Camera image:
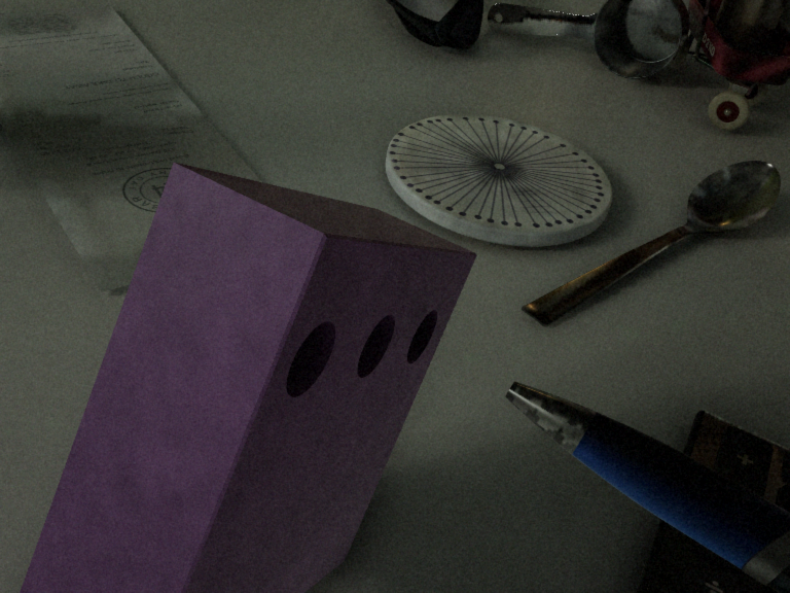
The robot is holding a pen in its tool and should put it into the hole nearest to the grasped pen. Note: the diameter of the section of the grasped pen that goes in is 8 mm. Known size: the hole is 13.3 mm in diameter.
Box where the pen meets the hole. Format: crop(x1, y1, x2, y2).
crop(220, 120, 680, 580)
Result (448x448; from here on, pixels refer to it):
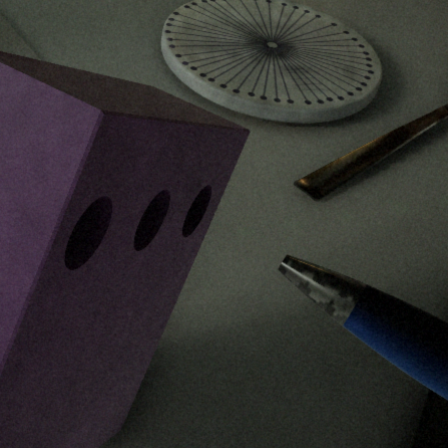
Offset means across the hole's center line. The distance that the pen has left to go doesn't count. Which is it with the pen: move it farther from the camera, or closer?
Move it farther from the camera, 4.7 mm.
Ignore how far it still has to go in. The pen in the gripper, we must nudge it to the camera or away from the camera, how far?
Away from the camera, 4.7 mm.
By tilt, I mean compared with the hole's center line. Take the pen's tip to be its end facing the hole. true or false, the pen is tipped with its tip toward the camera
true
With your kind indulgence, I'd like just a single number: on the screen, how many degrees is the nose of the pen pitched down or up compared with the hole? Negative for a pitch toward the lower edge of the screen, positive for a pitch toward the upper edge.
+4°
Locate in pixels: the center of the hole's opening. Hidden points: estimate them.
[152, 220]
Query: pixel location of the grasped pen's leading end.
[282, 262]
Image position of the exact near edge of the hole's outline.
[142, 215]
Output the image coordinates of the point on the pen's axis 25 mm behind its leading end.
[410, 338]
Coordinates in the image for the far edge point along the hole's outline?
[161, 224]
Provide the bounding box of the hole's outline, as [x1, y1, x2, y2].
[133, 189, 170, 251]
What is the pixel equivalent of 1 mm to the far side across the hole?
1.6
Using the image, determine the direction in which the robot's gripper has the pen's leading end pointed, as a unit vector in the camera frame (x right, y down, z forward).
[-0.83, -0.49, 0.26]
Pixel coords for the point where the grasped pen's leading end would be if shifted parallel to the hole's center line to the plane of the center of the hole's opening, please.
[155, 197]
